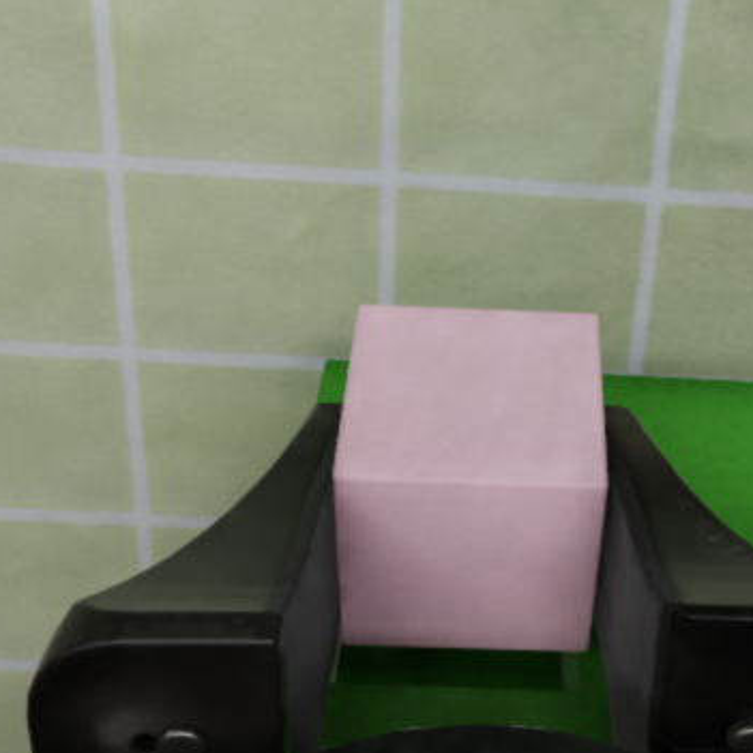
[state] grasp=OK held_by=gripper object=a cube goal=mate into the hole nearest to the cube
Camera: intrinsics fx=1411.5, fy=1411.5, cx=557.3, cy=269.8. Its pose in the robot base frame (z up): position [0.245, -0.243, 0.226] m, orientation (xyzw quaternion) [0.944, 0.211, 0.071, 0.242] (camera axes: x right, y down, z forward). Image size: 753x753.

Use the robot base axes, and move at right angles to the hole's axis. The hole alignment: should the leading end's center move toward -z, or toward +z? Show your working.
Move to the right ≈ -1.7 mm, along [0.93, 0.36, 0.02]
Move away from the viewer ≈ -4.0 mm, along [0.02, 0.01, -1.00]
z: -1.7 × 0.02 + -4.0 × -1.0 = 4.0 mm
Final answer: +z
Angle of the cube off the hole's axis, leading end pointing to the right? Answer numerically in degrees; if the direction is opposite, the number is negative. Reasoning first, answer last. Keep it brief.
Leading end at [469, 555]
30 mm back along its center line: [474, 412]
If it were straight, that would be at [479, 391]
The difference has a component of 4.6 px to the left
At about 7.17 px/mm, that's 4.6 / 7.17 = 0.6 mm
Its rear end leans asin(0.6 / 30) = 1° that way, so its leading end points to the right
Final answer: +1
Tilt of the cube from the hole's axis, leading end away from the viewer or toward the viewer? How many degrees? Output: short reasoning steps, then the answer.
Leading end at [469, 555]
30 mm back along its center line: [474, 412]
If it were straight, that would be at [479, 391]
The difference has a component of 19.0 px toward the viewer
At about 4.06 px/mm, that's 19.0 / 4.06 = 4.7 mm
Its rear end leans asin(4.7 / 30) = 9° that way, so its leading end points away from the viewer
Final answer: Away, 9 degrees
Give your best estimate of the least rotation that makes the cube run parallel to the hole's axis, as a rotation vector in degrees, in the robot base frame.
[-8, -3, -1]
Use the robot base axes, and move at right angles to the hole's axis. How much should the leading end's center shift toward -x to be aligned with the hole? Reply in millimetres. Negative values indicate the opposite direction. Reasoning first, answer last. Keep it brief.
Move to the right ≈ -1.7 mm, along [0.93, 0.36, 0.02]
Move away from the viewer ≈ -4.0 mm, along [0.02, 0.01, -1.00]
x: -1.7 × 0.93 + -4.0 × 0.02 = -1.7 mm
Final answer: +1.7
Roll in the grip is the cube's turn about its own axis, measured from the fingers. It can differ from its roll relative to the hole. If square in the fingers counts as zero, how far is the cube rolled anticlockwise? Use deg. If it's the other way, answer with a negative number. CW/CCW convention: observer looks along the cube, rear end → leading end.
-1
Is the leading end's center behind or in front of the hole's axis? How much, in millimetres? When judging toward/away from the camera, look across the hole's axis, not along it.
Behind, 4.0 mm
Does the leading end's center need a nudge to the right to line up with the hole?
No
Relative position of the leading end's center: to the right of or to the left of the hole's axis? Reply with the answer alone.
Right
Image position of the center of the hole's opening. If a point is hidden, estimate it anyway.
[455, 598]
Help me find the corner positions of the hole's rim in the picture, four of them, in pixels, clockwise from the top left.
[346, 516], [570, 526], [580, 691], [320, 682]
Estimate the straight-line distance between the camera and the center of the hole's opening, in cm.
21.9 cm
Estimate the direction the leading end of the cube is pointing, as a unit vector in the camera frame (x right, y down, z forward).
[-0.06, 0.79, 0.61]
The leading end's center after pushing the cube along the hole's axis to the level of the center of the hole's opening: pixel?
[467, 580]
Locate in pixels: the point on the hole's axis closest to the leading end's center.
[456, 573]
